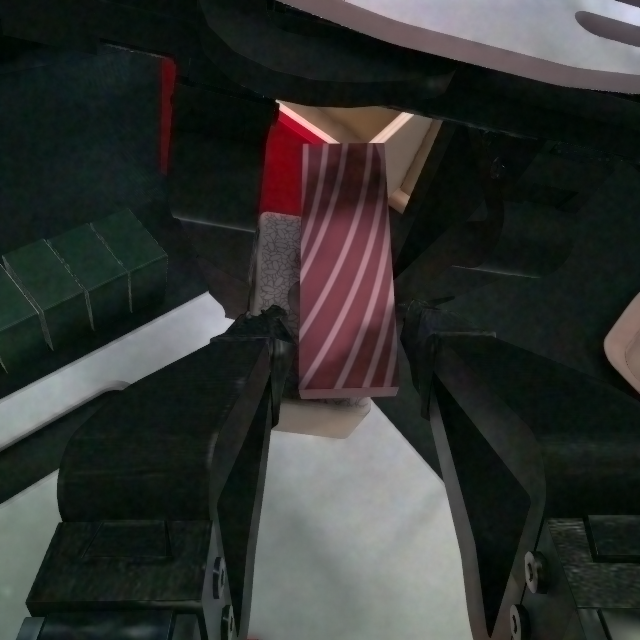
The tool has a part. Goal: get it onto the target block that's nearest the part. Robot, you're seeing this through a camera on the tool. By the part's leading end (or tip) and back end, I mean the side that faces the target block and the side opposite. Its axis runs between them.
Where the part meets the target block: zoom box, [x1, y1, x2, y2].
[200, 100, 530, 430]
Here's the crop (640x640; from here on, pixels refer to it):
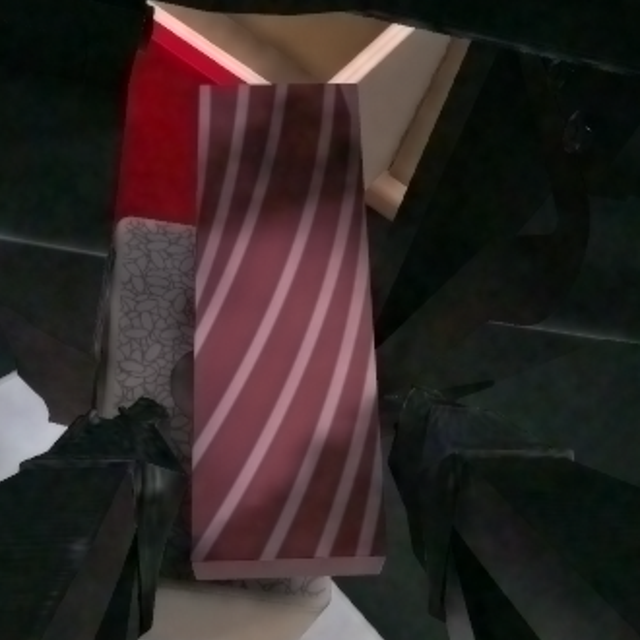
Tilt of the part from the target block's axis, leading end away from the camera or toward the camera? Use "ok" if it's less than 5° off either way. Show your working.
Leading end at x=283, y=332
10 mm back along its center line: x=283, y=298
If it were straight, that would be at x=303, y=290
The difference has a component of 12.3 px toward the camera
At about 5.39 px/mm, that's 12.3 / 5.39 = 2.3 mm
Its back end leans asin(2.3 / 10) = 13° that way, so its leading end points away from the camera
Answer: away
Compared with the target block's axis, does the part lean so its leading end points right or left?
right
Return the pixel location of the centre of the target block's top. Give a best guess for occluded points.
x=220, y=383
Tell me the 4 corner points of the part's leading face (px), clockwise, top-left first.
x=203, y=127, x=356, y=124, x=379, y=578, x=196, y=579
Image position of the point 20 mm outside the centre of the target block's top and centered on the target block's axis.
x=252, y=307
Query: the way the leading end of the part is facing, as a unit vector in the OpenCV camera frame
[0.04, 0.40, 0.92]
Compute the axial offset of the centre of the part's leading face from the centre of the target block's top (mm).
16.9 mm
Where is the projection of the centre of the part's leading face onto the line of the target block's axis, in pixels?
x=246, y=320
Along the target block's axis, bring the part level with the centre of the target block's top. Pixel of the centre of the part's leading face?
x=254, y=393
